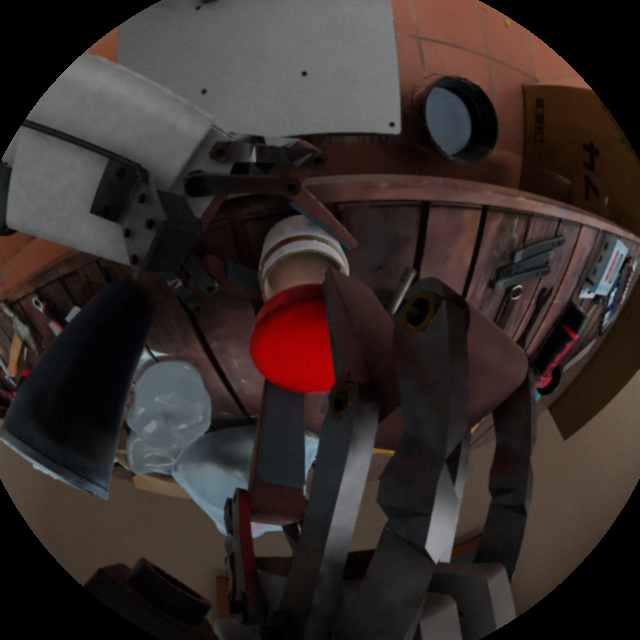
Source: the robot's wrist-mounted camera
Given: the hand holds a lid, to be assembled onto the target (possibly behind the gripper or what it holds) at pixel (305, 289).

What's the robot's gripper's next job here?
Swing the lid's tail end 2° to the right and 6° further from the camera, pivoting on its leading end. Move the lid 4.4 mm nearer to the camera. Then push it straight on.
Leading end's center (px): (312, 336)
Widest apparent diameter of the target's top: 88 px
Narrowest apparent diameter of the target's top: 73 px
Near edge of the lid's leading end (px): (305, 283)
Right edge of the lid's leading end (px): (370, 329)
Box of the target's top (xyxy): [262, 249, 349, 322]
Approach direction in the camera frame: [-0.12, -0.64, 0.76]
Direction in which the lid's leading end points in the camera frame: [-0.07, -0.56, 0.83]
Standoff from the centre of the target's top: 34.2 mm
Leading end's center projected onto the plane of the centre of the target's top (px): (306, 295)
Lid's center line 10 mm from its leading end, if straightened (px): (314, 351)
